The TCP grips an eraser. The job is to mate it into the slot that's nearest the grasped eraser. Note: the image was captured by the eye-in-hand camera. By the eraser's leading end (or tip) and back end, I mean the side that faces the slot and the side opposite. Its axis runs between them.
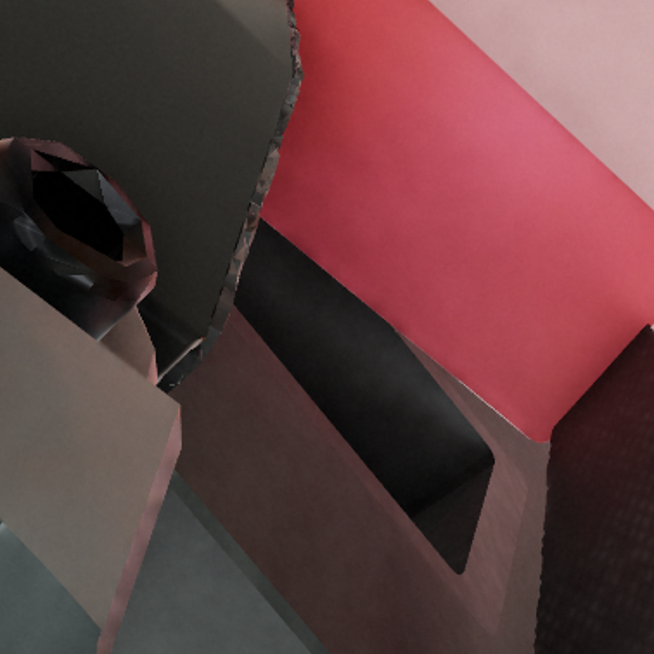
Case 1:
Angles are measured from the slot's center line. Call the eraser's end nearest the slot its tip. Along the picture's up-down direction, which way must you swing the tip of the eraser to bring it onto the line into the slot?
Upward
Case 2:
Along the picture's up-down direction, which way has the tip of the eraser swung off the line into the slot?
Downward
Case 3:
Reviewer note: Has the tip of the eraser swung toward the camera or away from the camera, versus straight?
The tip has swung 14° toward the camera.
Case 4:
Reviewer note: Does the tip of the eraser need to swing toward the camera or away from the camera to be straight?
The tip needs to swing 14° away from the camera.
